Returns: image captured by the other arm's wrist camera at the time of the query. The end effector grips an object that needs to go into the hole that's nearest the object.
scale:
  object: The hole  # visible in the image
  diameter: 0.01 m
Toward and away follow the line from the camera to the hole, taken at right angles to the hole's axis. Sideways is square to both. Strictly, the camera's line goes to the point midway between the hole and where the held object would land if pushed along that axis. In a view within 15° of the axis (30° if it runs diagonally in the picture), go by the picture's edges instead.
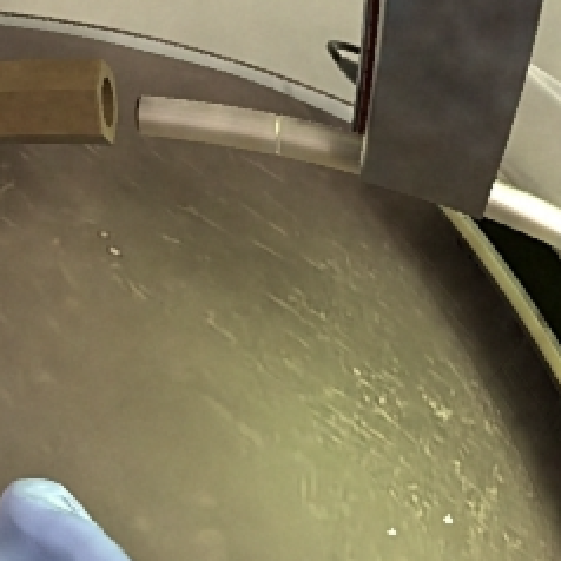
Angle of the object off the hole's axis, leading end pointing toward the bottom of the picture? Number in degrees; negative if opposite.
-2

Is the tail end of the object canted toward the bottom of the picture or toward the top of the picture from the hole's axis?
down

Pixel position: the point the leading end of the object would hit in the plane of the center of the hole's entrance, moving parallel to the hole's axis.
x=115, y=113

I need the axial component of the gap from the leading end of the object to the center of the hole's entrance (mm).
4.2

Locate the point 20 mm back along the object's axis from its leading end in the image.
x=248, y=129

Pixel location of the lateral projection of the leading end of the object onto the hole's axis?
x=132, y=103

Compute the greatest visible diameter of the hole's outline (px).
50

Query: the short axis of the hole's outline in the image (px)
12

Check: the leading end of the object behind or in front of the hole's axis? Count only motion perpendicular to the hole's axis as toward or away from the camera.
behind

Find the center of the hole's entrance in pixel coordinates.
x=108, y=102

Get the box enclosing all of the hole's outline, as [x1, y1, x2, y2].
[101, 77, 114, 127]

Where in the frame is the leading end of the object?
x=138, y=114

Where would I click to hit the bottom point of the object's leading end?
x=138, y=134

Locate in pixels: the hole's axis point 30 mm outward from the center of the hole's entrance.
x=281, y=119
